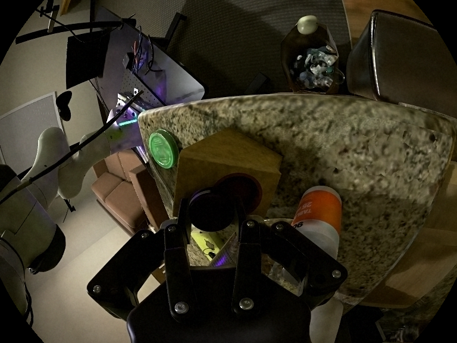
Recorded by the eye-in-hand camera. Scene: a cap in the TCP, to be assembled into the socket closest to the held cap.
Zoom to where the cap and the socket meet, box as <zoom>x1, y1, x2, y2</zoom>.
<zoom>90, 120, 250, 280</zoom>
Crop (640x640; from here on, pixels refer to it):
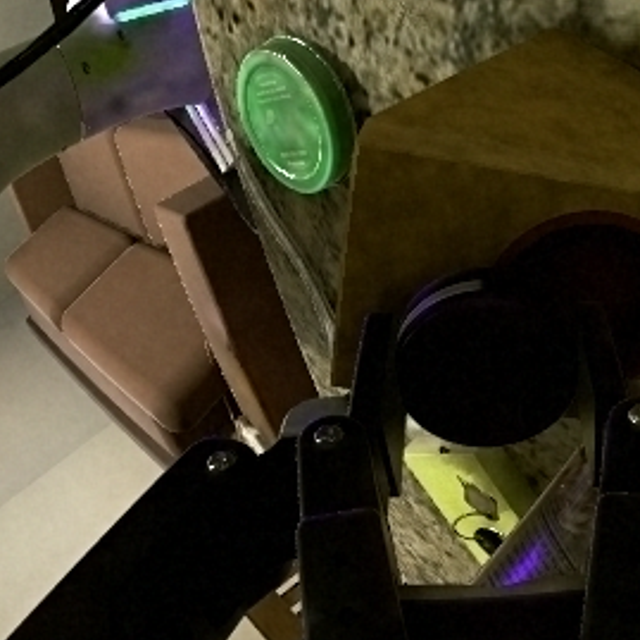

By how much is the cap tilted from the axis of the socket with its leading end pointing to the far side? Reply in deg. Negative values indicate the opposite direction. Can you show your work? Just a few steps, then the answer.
If it were straight, the cap would be seen about 34° from end-on
It's seen about 34° from end-on
Its back end leans 34 - 34 = 0°
=> 0

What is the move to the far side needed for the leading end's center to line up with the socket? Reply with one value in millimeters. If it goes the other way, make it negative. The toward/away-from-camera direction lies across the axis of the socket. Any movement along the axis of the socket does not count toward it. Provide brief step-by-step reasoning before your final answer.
Leading end at (485, 343), socket at (587, 308)
Gap along the axis ≈ 0.6 mm
Pushed straight in, it lands at (485, 341)
Its miss has a component of 16.5 px to the far side
Scale that way ≈ 3.68 px/mm
Offset = 16.5 / 3.68 = 4.5 mm
=> -4.5
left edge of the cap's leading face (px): (400, 355)
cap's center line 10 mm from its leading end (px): (486, 369)
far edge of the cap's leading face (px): (499, 409)
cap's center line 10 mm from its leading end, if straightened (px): (486, 369)
